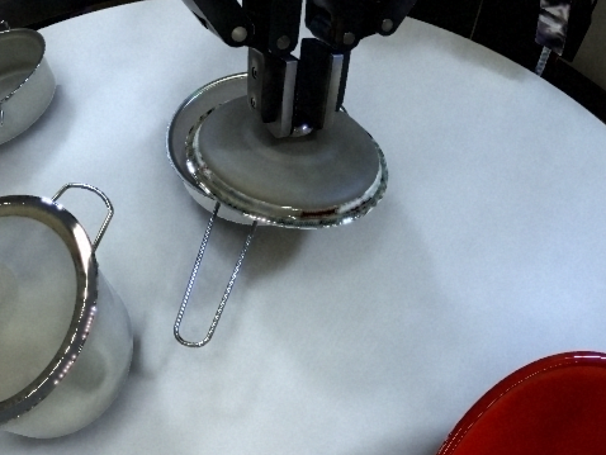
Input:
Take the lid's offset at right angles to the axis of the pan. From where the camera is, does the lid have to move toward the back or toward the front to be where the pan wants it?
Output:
back
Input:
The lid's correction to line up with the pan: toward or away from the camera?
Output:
Away
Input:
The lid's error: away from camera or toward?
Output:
Toward the camera.
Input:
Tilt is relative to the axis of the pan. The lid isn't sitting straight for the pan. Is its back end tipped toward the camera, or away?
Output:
Away
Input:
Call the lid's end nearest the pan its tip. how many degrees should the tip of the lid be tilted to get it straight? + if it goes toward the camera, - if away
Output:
-10°
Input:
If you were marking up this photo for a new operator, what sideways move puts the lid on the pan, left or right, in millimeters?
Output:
Left, 14 mm
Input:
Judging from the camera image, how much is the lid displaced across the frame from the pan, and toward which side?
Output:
14 mm toward the right
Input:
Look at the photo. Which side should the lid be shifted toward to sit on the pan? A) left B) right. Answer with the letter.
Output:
A
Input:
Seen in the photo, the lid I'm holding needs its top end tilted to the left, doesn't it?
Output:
Yes
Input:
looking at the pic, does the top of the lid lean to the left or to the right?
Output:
right
